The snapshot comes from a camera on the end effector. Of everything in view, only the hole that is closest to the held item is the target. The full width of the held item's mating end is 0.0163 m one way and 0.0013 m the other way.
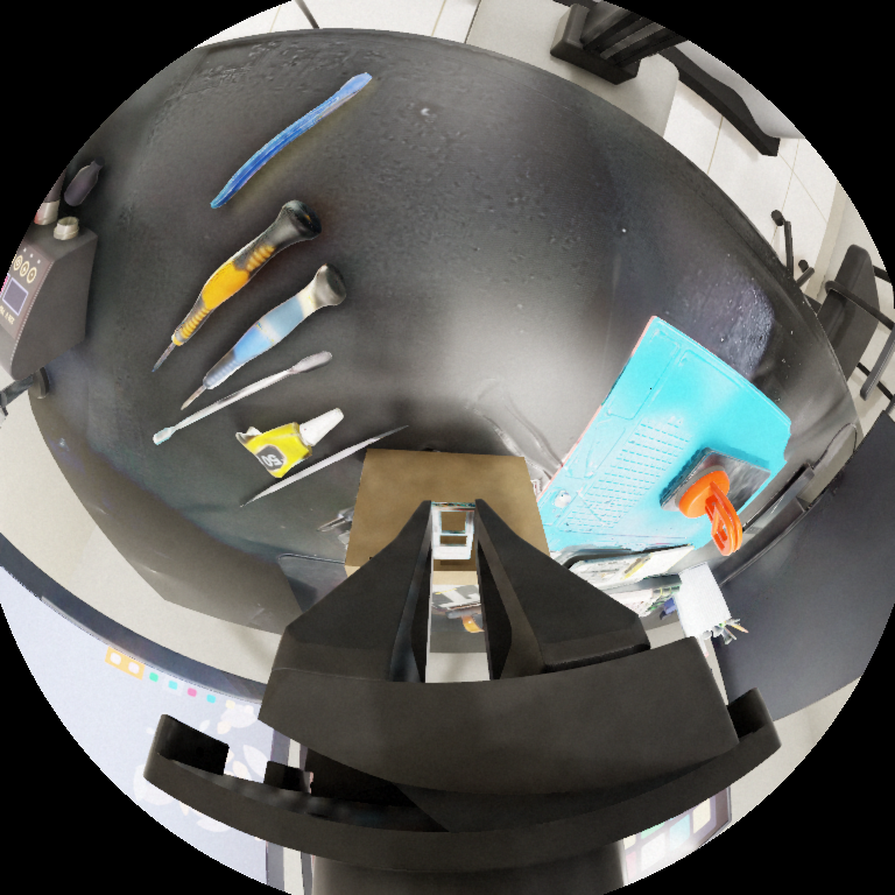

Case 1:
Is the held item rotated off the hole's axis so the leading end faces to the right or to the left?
right
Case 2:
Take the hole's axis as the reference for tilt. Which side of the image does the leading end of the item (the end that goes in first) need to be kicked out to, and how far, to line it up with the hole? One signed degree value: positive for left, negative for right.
4°
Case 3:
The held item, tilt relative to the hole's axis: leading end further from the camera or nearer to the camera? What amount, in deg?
0°
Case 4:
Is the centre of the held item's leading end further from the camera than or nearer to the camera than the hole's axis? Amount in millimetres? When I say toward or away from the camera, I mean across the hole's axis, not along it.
nearer, 5.0 mm
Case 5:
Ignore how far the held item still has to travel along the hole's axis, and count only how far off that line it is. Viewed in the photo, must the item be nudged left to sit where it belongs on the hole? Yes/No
No
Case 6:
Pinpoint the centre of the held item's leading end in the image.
[451, 558]
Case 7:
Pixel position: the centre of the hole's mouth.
[458, 563]
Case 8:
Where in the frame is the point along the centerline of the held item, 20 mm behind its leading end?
[453, 532]
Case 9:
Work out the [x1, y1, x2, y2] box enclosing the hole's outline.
[440, 560, 477, 565]
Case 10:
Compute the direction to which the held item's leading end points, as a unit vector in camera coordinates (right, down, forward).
[-0.03, 0.76, 0.65]
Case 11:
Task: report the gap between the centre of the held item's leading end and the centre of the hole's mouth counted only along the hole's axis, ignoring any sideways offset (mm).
11.8 mm
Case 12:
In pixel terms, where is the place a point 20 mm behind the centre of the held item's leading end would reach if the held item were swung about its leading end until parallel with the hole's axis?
[457, 533]
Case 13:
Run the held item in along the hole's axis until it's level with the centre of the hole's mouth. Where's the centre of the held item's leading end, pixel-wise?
[448, 570]
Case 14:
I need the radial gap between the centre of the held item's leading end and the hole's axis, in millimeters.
6.3 mm
